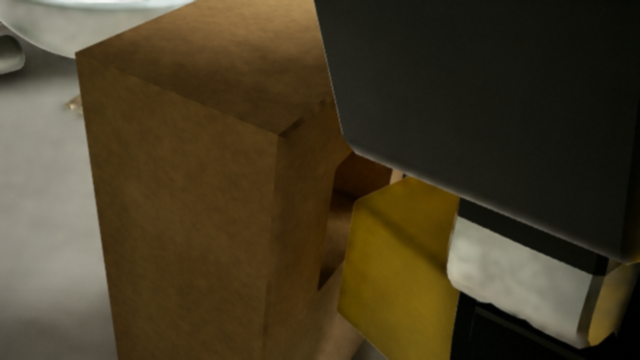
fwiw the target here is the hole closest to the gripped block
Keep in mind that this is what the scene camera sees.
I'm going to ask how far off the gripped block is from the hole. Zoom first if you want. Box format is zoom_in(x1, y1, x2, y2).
zoom_in(160, 0, 520, 360)
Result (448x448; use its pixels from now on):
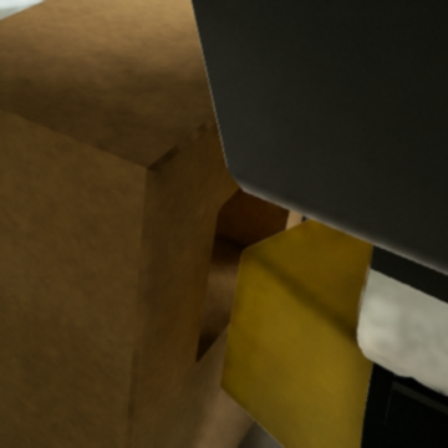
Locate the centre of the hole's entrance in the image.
[253, 240]
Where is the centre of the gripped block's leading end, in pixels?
[294, 286]
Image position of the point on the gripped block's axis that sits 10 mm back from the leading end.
[344, 324]
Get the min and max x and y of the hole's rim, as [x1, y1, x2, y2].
[195, 118, 309, 366]
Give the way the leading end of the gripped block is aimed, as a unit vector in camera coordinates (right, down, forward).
[-0.64, -0.50, 0.58]
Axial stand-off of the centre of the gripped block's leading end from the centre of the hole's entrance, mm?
9.4 mm
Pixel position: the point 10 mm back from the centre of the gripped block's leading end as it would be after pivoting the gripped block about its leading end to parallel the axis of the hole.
[356, 313]
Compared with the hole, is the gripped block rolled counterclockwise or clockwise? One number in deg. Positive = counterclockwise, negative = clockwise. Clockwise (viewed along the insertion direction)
0
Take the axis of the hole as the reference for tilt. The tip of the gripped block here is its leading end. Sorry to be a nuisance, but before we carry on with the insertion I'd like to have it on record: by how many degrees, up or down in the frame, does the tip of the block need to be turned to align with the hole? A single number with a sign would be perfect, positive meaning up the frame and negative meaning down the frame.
-12°
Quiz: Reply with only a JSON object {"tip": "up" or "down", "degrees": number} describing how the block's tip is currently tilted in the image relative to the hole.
{"tip": "up", "degrees": 12}
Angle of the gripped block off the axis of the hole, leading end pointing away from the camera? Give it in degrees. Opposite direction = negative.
17
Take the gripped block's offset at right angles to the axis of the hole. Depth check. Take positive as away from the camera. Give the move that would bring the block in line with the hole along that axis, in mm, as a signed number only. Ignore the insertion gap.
+1.9
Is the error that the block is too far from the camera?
No
